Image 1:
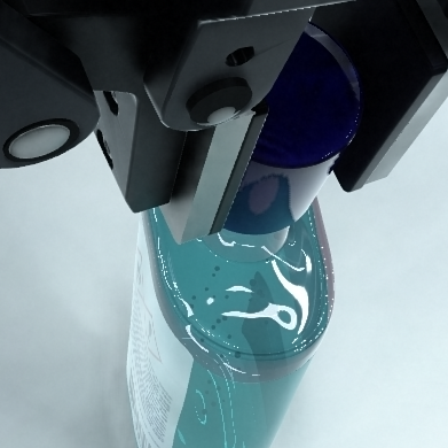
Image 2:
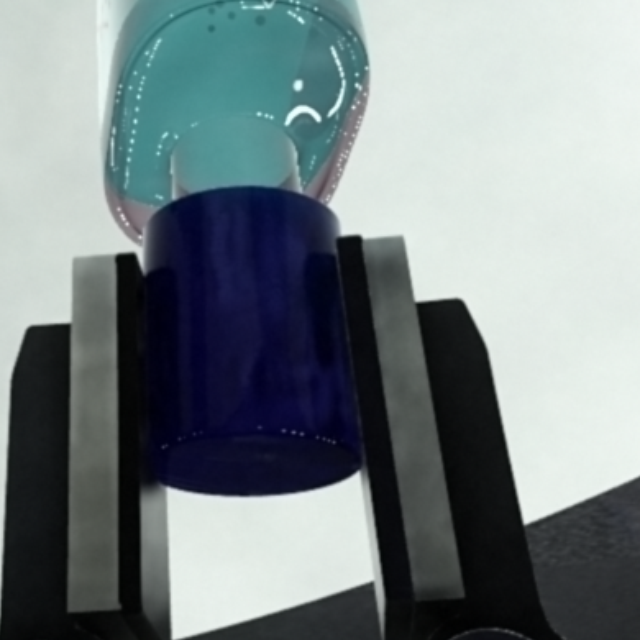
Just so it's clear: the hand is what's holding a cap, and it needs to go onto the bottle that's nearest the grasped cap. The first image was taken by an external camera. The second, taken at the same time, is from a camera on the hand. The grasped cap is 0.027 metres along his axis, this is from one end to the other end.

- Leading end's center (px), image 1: (248, 169)
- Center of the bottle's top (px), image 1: (243, 224)
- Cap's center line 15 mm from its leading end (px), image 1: (265, 126)
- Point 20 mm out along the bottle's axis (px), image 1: (260, 152)
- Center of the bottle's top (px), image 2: (232, 161)
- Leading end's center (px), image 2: (241, 231)
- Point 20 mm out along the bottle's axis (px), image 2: (246, 299)
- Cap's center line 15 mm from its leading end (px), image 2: (246, 358)
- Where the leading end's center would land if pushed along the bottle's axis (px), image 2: (232, 148)
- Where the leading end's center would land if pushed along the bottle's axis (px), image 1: (238, 212)
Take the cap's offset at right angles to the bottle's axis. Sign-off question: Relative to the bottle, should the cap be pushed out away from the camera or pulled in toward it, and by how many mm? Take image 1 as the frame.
In toward the camera, 2.0 mm
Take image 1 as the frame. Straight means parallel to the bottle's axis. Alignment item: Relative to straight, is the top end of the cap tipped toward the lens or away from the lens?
The top end is tipped 11° toward the lens.
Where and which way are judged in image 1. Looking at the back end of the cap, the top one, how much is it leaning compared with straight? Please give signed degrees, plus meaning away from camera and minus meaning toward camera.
-11°
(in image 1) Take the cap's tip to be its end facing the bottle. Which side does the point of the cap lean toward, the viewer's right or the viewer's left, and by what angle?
The viewer's left, 4°
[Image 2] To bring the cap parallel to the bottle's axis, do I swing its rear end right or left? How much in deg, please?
3° right
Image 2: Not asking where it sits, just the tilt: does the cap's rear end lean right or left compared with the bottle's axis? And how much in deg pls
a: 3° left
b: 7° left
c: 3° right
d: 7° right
a
